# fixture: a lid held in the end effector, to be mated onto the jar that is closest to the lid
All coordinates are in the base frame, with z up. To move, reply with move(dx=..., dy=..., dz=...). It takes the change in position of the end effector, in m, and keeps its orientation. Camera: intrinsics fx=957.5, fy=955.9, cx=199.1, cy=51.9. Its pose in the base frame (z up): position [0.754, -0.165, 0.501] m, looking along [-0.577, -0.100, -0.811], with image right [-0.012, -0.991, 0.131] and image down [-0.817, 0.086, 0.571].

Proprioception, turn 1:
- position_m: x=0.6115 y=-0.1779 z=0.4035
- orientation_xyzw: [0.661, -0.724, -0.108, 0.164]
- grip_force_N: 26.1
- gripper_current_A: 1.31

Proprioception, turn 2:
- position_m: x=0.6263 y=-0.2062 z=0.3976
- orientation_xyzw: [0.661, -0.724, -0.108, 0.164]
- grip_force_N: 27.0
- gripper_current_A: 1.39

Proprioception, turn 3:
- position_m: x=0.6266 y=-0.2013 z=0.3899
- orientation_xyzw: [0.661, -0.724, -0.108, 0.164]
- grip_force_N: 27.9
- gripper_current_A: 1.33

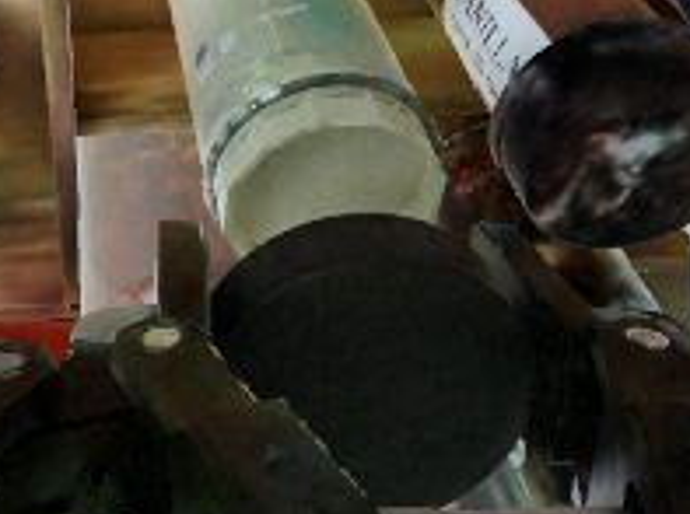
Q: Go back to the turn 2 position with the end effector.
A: move(dx=-0.0003, dy=-0.0049, dz=0.0077)
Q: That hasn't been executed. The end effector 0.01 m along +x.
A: move(dx=0.0100, dy=0.0000, dz=0.0000)
